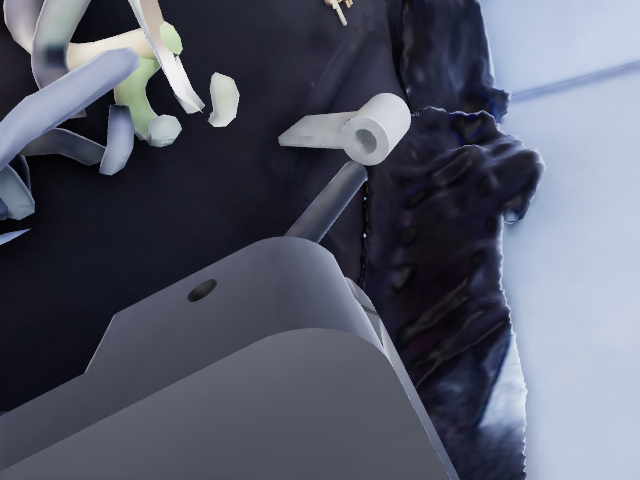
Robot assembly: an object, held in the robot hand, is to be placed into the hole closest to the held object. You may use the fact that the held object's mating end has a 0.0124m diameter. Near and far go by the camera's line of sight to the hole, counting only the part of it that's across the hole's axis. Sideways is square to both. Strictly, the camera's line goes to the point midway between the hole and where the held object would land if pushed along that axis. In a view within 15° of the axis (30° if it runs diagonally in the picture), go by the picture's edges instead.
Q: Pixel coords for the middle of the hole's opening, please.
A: (364, 141)

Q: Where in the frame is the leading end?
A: (355, 172)

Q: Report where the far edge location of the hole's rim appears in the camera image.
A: (356, 150)

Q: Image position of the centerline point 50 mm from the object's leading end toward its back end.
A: (304, 235)

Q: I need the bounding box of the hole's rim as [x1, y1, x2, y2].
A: [352, 129, 376, 154]

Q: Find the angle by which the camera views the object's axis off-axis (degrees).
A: 39 degrees

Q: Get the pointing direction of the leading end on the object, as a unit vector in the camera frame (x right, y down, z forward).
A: [0.46, -0.61, 0.64]

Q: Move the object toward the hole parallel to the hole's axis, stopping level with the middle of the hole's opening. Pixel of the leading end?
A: (366, 159)

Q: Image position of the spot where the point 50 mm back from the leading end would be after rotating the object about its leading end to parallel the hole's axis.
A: (302, 233)

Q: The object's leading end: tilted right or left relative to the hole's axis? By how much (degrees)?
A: Left, 1 degree

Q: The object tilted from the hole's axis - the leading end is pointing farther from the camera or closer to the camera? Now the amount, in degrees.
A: 0 degrees

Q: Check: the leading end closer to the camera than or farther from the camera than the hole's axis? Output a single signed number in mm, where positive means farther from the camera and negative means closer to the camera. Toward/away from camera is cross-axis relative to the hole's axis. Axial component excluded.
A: 6

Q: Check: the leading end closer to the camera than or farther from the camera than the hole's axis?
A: Farther
